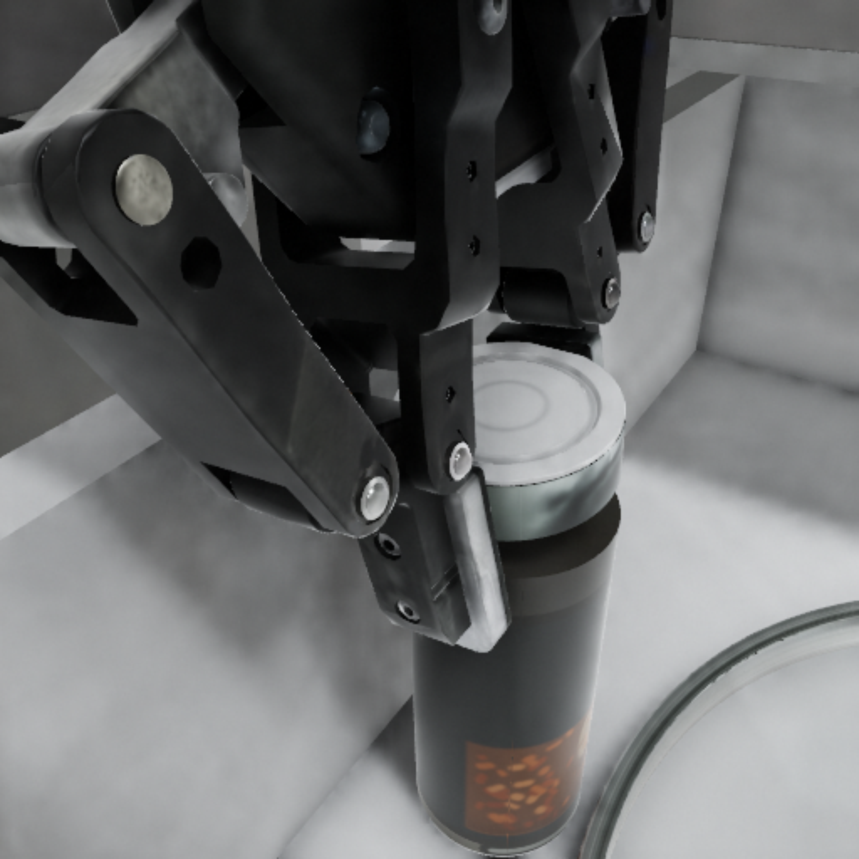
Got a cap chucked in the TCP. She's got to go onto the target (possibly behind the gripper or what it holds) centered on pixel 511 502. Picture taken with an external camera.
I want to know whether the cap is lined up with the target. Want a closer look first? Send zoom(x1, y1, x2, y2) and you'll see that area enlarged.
zoom(330, 370, 780, 820)
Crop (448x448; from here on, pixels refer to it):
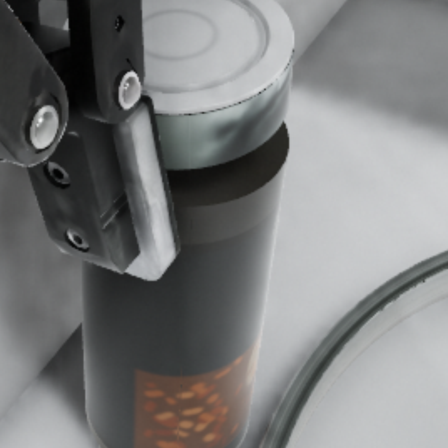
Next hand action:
Tilt the cap's top 3° right and 4° farther from the camera, pivoting on its leading end. Move the cap 1.0 mm right. Then push it straight on.
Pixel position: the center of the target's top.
(180, 131)
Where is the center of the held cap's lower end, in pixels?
(177, 90)
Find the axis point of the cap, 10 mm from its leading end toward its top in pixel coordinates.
(175, 46)
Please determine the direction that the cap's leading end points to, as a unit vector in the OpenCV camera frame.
[0.08, 0.79, 0.61]
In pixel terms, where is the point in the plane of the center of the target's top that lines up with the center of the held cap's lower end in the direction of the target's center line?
(175, 129)
